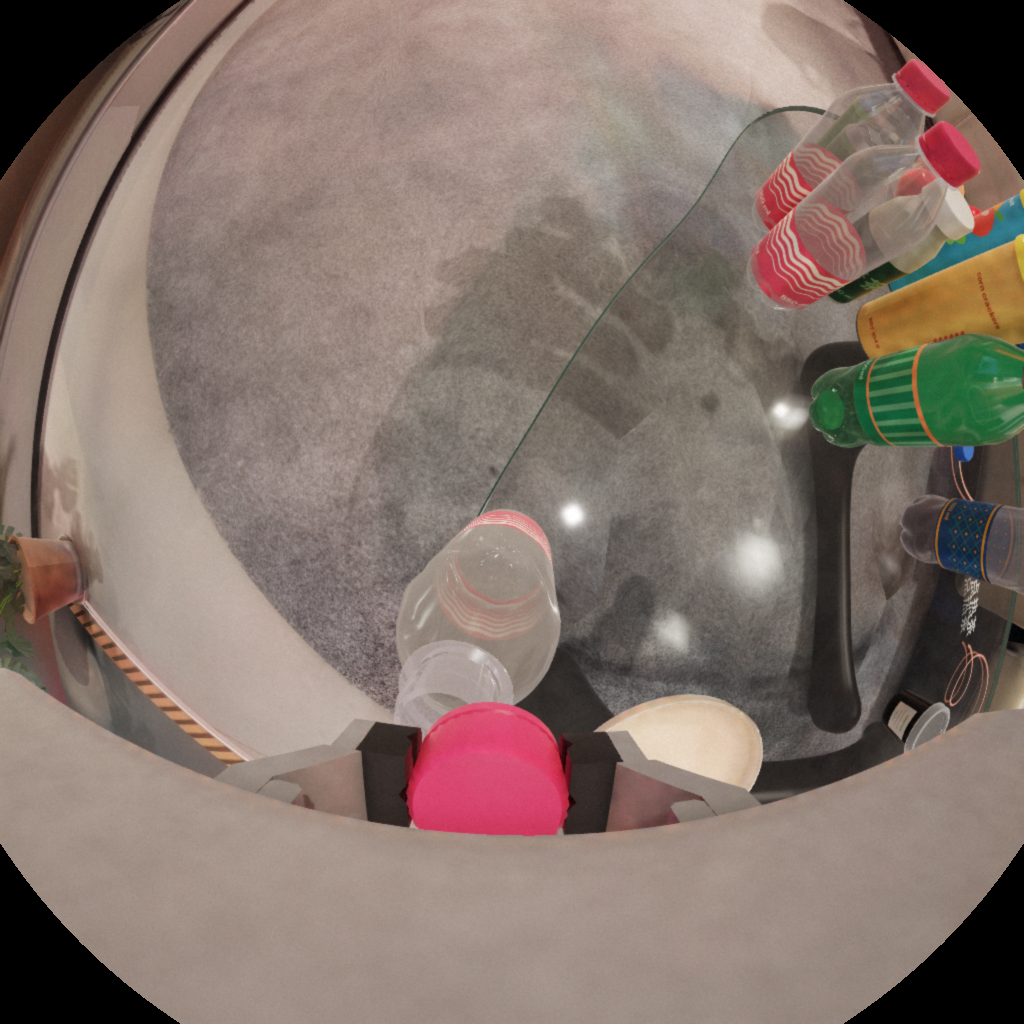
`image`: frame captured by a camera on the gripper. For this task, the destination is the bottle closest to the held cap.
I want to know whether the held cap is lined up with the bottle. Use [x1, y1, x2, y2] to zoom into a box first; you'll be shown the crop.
[290, 590, 630, 930]
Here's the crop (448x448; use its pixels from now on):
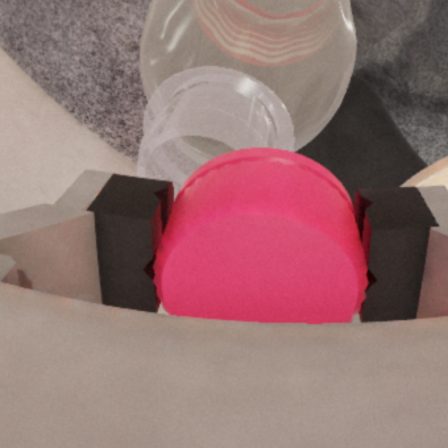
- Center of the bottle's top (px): (200, 183)
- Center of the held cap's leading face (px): (263, 228)
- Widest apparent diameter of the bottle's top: 136 px
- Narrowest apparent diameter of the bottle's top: 102 px
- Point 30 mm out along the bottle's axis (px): (160, 296)
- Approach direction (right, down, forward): [0.06, -0.12, 0.99]
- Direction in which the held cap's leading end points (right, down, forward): [-0.02, 0.07, 1.00]
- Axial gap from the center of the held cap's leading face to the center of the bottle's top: 11.0 mm
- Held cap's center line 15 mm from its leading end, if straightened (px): (253, 290)
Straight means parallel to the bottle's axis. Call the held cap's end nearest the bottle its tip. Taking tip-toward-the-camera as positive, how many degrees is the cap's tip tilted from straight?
-11 degrees
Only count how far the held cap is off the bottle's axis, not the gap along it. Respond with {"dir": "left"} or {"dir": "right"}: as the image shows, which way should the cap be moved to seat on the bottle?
{"dir": "left"}
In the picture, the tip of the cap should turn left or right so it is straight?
right
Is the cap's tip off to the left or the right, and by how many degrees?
The left, 2°
